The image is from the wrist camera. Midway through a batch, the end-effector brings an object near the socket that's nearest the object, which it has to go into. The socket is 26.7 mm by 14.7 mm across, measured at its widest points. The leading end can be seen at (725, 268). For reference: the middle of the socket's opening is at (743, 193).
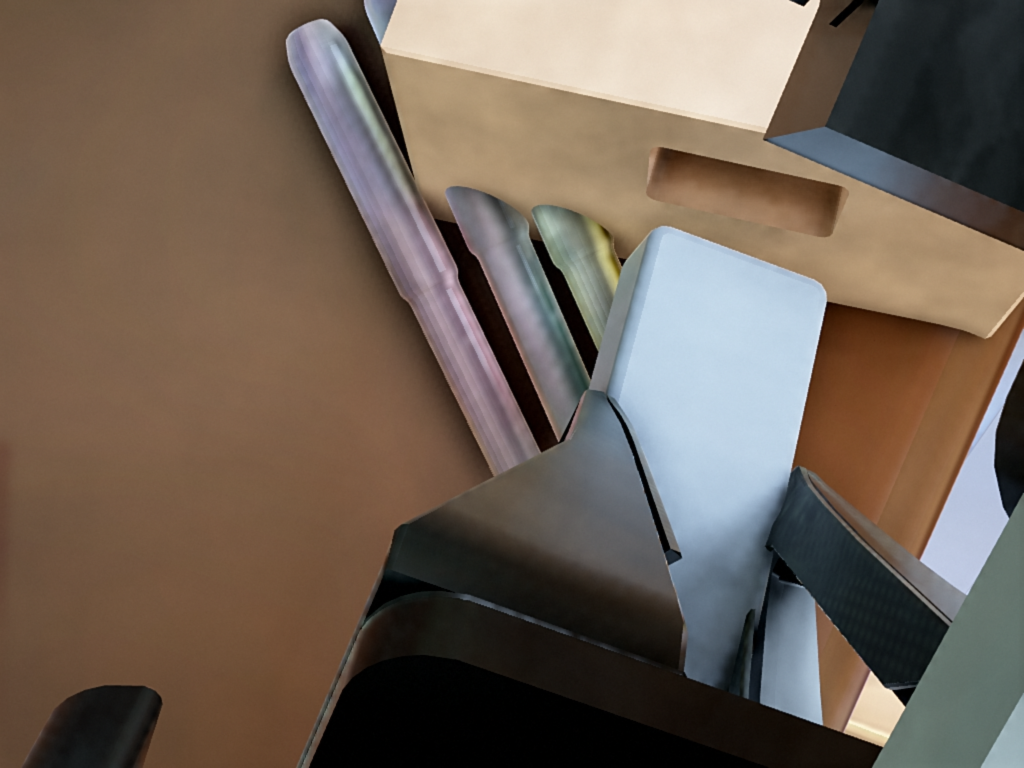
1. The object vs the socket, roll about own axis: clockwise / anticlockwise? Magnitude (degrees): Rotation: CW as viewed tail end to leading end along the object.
Clockwise, 16°
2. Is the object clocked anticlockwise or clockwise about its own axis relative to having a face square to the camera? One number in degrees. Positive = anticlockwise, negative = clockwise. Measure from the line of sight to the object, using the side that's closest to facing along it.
-17
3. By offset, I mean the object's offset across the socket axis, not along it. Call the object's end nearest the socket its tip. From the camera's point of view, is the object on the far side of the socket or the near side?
The far side
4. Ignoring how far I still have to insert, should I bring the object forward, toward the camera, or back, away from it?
I should bring it forward.
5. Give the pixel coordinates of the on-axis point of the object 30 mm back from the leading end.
(676, 470)
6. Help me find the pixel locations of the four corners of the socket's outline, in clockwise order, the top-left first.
(650, 144), (851, 188), (830, 239), (645, 198)
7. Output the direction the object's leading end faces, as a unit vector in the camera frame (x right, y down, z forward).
[0.27, -0.91, 0.32]
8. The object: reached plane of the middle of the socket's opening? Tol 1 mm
No
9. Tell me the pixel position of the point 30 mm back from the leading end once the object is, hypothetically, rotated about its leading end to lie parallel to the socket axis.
(675, 471)
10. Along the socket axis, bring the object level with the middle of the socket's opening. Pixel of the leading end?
(740, 209)
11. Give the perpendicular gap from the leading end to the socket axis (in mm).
4.6 mm
